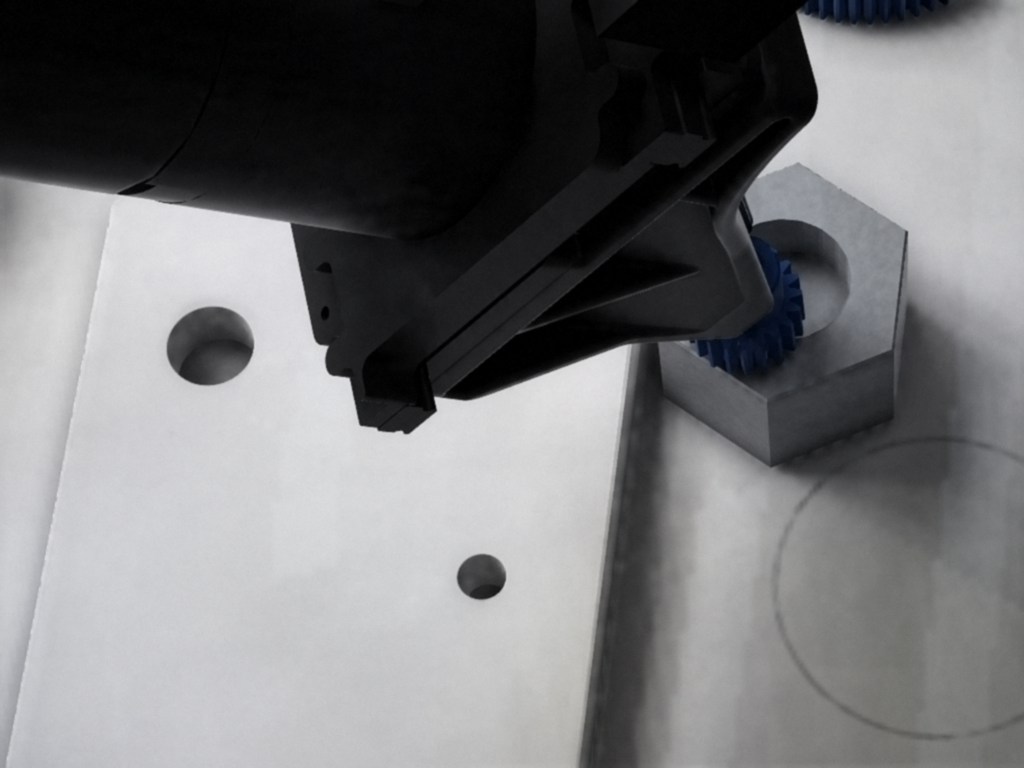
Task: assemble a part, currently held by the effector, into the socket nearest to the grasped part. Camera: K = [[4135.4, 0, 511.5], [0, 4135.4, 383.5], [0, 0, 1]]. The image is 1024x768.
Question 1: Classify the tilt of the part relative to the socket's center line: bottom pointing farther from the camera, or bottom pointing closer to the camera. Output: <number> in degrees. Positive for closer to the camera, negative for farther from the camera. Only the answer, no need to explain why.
-1
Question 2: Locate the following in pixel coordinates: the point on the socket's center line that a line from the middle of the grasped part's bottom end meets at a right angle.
(782, 274)
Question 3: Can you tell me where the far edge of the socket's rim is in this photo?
(779, 219)
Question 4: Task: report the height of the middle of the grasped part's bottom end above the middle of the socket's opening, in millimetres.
1.9
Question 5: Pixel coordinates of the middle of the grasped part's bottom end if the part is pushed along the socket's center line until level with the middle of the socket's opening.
(745, 326)
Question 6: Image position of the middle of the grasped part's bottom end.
(745, 321)
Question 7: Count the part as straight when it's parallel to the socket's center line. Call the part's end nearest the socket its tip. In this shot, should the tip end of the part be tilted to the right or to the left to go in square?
It should be tilted to the left.
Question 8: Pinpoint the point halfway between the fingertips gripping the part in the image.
(744, 273)
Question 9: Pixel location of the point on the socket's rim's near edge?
(786, 340)
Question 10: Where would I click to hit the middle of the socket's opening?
(782, 279)
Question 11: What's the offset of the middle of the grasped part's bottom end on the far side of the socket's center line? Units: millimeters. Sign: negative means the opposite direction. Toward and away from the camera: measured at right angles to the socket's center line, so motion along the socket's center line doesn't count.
-9.4
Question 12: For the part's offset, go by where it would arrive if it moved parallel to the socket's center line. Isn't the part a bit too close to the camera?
Yes
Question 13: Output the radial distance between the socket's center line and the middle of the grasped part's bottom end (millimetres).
11.9
